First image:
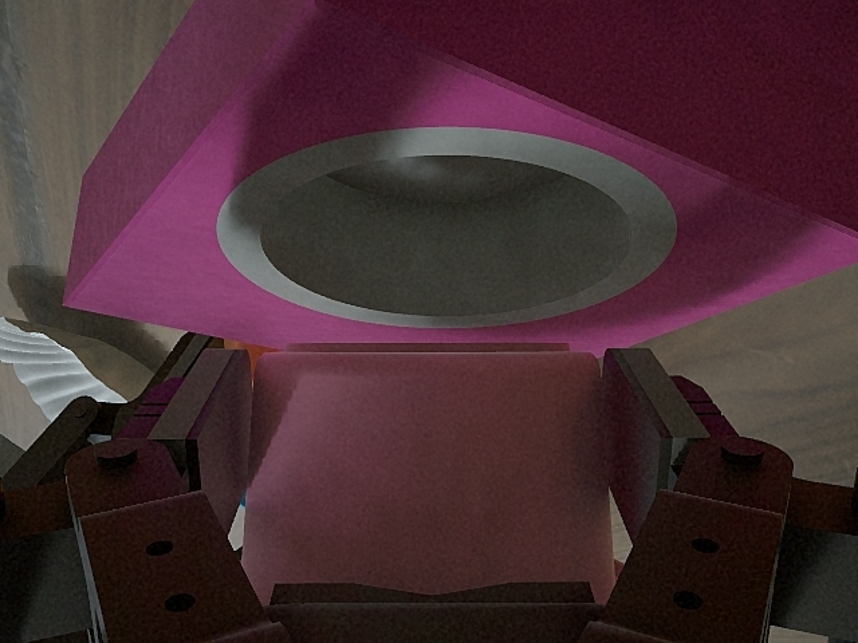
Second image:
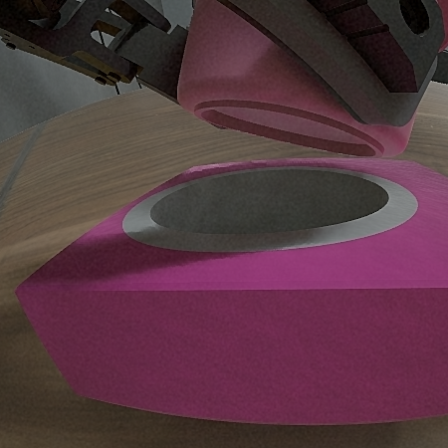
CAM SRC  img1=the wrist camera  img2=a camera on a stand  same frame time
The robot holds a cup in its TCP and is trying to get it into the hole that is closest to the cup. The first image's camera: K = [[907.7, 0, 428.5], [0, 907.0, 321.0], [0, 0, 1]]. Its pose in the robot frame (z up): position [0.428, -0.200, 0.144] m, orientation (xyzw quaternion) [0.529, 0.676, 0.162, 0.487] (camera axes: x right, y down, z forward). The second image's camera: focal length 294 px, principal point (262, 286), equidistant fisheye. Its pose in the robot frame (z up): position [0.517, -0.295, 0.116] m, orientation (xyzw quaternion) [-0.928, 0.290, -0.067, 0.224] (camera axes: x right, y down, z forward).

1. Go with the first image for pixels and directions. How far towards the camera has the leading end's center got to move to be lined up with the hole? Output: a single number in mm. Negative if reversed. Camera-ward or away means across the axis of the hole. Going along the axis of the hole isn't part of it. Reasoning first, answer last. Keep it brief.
The first image: leading end at (427, 343), hole at (446, 250)
The second image: leading end at (288, 133), hole at (268, 189)
Let g be the gap along the axis, d the offset away from the first image's camera, and s the offset to the right in the first image
s ≈ -3.1 mm
In the first image it looks 15.8 mm out along the axis: 0.91 g + 0.43 d = 15.8
In the second image it looks 6.3 mm across the axis (right is positive): 0.88 d - 0.47 s = 6.3
Solving: g = 14.8 mm, d = 5.5 mm
=> 5.5
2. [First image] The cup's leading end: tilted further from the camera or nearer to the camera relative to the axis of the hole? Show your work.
If it were straight, the cup would be seen about 71° from end-on
It's seen about 90° from end-on
Its rear end leans 90 - 71 = 19° further from the camera, so its leading end points nearer to the camera
=> Nearer
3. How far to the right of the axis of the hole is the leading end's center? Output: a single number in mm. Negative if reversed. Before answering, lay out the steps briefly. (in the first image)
Leading end at (427, 343), hole at (446, 250)
Gap along the axis ≈ 14.9 mm
Pushed straight in, it lands at (428, 263)
Its miss has a component of 17.9 px to the left
Scale that way ≈ 5.73 px/mm
Offset = 17.9 / 5.73 = 3.1 mm
=> -3.1
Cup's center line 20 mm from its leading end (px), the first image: (427, 460)
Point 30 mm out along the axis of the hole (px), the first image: (446, 421)
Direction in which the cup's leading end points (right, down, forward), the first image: [0.00, -1.00, 0.03]
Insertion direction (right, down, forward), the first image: [0.00, -0.94, 0.35]
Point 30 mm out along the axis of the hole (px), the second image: (258, 77)
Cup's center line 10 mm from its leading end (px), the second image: (296, 97)
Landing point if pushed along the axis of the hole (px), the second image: (291, 188)
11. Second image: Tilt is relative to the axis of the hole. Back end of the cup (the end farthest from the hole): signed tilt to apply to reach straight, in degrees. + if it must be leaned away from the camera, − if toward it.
-10°
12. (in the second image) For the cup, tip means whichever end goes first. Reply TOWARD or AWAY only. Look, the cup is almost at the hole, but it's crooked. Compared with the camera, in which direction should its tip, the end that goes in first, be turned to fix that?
AWAY
